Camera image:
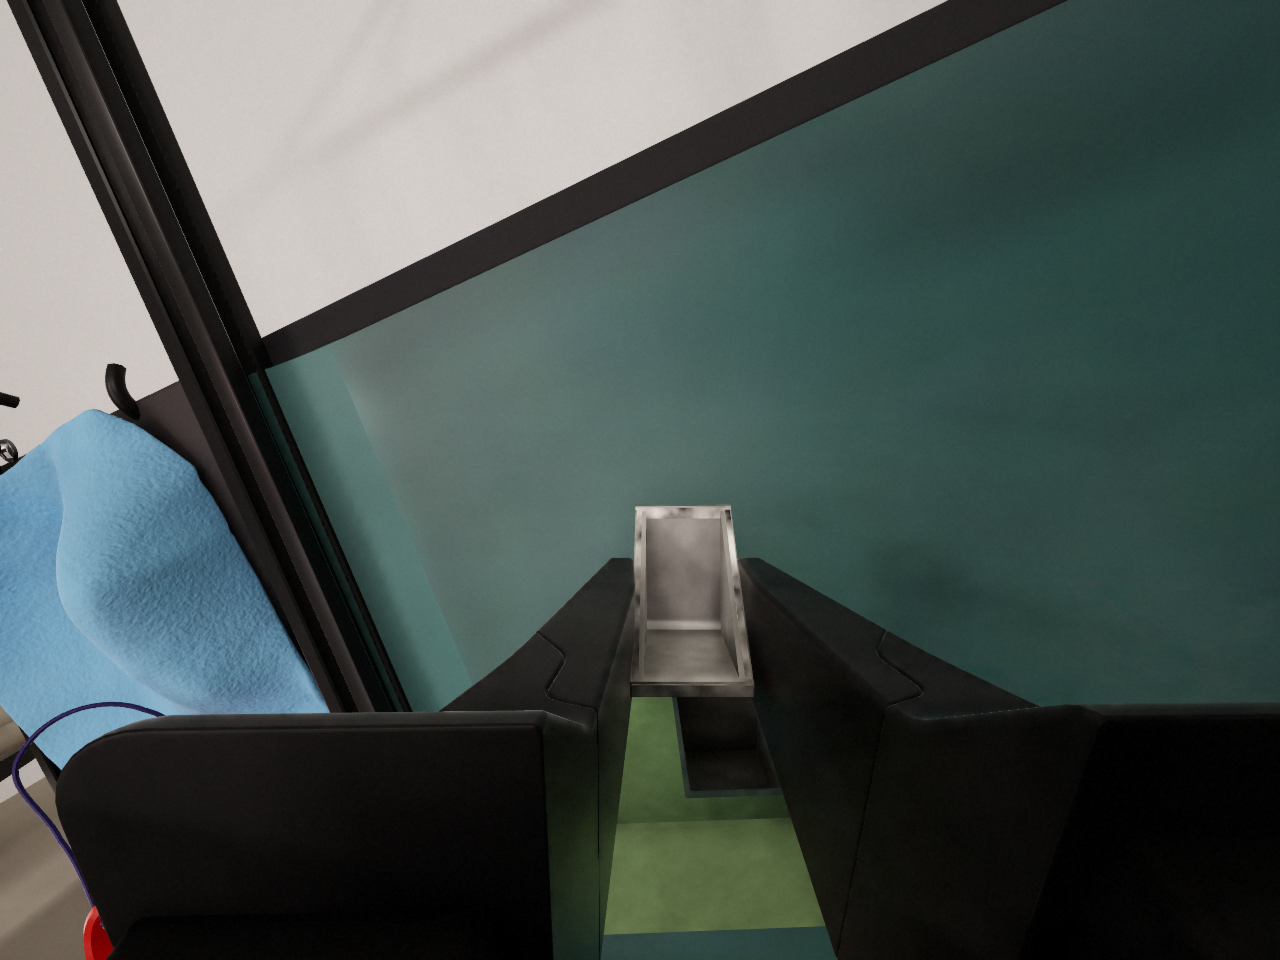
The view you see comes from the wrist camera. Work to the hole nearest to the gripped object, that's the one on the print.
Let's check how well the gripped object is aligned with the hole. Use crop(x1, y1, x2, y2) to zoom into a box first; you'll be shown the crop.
crop(310, 340, 930, 960)
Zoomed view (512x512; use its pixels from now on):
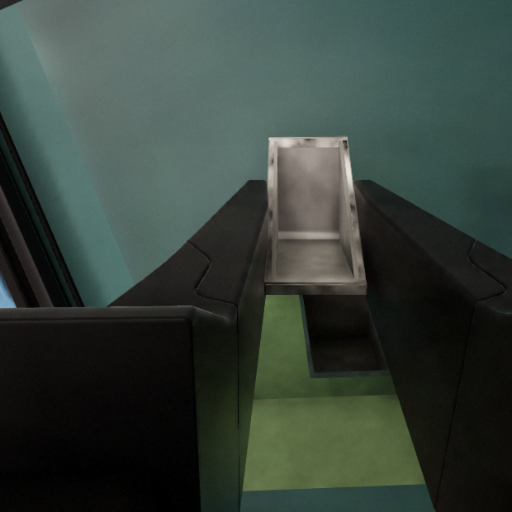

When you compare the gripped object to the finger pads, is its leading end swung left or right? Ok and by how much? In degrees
1° right

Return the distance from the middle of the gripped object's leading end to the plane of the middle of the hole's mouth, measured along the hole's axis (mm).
24.1

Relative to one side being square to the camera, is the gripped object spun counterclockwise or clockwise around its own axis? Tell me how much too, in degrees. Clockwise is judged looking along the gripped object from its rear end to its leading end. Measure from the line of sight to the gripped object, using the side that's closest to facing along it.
3° counterclockwise

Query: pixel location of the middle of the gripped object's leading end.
(311, 269)

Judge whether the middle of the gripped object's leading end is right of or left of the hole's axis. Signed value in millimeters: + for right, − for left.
-7.9

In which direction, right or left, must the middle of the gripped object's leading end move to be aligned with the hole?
Right

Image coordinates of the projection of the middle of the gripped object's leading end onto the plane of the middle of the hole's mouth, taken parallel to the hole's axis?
(311, 367)

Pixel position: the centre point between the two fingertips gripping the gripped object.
(301, 202)

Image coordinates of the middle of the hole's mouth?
(345, 324)

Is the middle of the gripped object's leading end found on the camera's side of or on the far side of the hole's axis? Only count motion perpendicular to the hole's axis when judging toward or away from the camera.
Camera's side

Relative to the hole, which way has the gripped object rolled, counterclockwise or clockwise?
Clockwise

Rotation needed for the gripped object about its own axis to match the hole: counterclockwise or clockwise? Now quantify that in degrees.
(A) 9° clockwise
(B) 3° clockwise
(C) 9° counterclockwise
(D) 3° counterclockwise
D

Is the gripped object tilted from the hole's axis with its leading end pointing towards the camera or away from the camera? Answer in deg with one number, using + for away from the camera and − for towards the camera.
-12

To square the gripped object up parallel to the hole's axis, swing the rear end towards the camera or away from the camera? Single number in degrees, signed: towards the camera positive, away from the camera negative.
12

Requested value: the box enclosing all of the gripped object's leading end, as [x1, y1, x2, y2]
[264, 248, 367, 298]

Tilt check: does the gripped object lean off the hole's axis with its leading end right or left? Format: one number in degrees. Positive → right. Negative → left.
1

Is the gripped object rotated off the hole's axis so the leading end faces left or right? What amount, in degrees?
1° right

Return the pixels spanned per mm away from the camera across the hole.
2.5

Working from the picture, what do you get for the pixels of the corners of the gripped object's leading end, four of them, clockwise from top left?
(269, 248), (346, 249), (367, 298), (264, 297)

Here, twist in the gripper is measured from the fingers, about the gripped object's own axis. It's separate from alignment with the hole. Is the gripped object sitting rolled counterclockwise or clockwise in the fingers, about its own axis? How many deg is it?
4° clockwise
